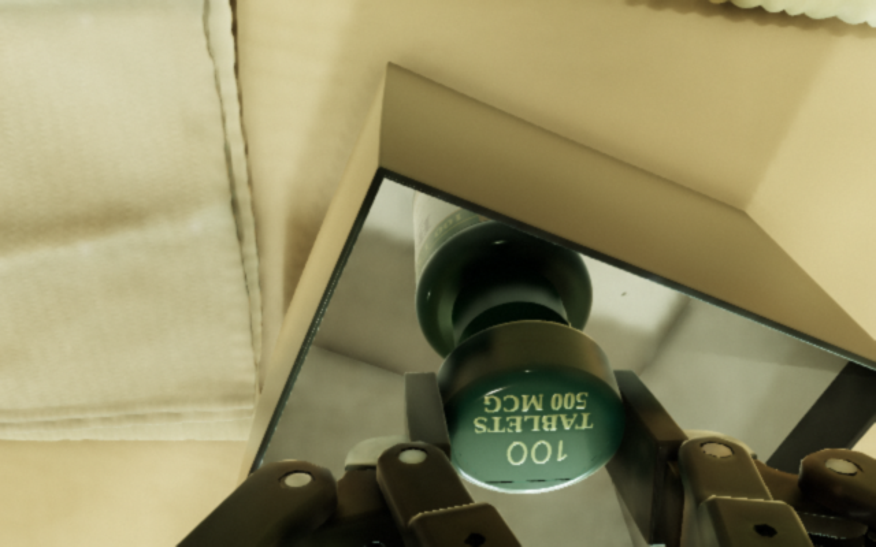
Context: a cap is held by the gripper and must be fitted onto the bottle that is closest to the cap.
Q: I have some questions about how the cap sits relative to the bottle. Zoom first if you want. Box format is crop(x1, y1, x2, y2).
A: crop(290, 167, 670, 547)
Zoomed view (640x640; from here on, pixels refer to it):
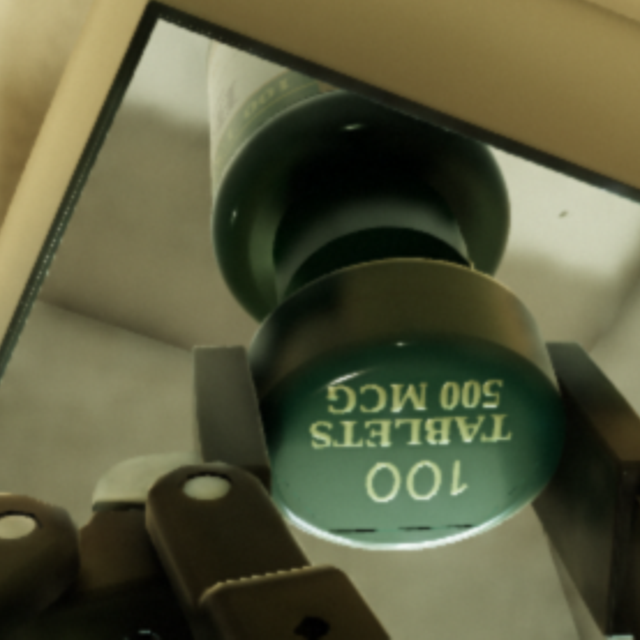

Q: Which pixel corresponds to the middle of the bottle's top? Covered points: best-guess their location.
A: [381, 314]

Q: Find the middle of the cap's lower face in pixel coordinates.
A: [393, 367]

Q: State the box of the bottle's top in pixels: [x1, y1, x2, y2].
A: [279, 225, 482, 395]

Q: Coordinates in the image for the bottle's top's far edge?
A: [399, 393]

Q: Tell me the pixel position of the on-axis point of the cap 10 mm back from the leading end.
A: [402, 425]

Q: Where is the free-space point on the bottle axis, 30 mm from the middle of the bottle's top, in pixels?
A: [412, 444]

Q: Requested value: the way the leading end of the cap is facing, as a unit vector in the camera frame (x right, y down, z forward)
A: [-0.02, -0.61, 0.79]

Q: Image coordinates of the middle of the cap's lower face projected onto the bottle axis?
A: [404, 412]

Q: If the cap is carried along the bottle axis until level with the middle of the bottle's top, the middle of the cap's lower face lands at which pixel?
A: [370, 272]

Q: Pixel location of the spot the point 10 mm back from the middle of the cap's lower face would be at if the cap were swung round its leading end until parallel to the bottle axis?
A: [404, 415]

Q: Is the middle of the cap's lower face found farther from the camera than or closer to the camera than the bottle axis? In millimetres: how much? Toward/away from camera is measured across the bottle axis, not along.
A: 8 mm closer

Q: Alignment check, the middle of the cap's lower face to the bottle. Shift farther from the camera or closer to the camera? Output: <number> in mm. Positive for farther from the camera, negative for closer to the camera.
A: 8

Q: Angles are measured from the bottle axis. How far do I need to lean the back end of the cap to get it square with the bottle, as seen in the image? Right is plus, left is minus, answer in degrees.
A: 3°

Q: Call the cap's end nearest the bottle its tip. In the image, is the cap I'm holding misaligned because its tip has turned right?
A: Yes

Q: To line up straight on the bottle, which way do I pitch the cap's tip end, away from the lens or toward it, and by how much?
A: Away from the lens, 9°

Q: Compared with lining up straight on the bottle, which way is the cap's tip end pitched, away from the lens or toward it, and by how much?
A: Toward the lens, 9°

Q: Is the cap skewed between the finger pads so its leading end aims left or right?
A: right
